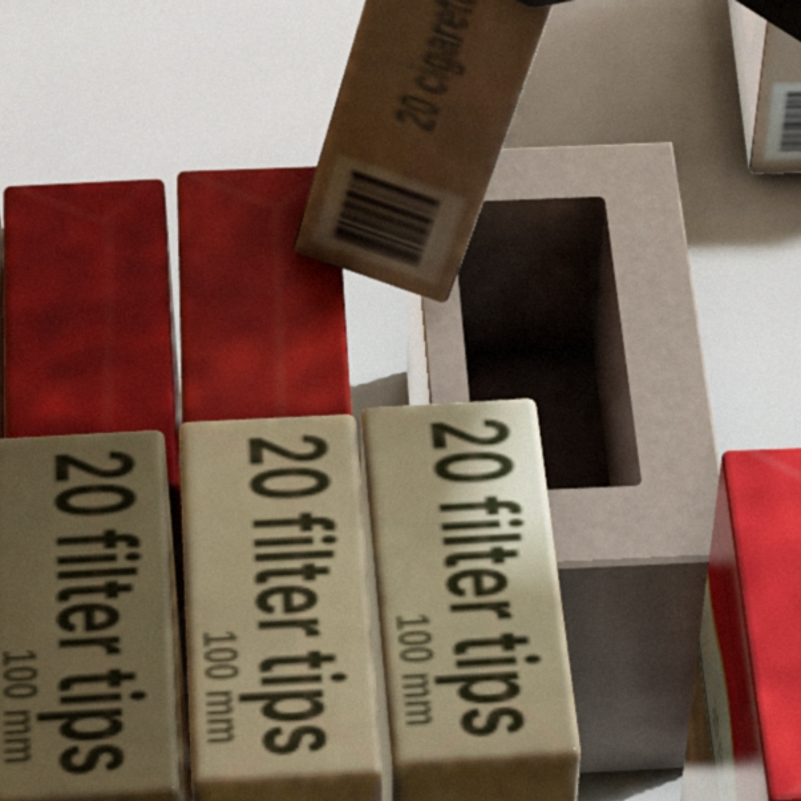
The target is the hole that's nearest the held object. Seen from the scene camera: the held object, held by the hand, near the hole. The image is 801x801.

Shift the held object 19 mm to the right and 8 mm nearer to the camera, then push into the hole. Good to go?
Not yet. Swing the held object's rear end 12° to the left and 3° further from the camera, pivoting on its bottom. Turn it 18° anticlockwise, as seen from its rear end. Then make that move, and guide it straight in.
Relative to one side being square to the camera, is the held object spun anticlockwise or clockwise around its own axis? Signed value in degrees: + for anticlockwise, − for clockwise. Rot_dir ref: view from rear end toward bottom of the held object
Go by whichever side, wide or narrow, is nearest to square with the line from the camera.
-1
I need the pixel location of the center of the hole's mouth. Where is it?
[543, 339]
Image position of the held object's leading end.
[419, 139]
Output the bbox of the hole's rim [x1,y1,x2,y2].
[450, 196, 642, 493]
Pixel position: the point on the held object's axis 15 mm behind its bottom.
[442, 70]
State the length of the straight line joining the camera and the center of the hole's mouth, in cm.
51.7 cm
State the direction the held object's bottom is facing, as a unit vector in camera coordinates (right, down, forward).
[-0.23, 0.56, 0.80]
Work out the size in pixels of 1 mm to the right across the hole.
6.8
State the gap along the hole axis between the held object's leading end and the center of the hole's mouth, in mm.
33 mm
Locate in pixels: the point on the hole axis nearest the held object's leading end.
[551, 185]
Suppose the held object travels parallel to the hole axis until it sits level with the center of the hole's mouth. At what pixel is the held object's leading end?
[417, 294]
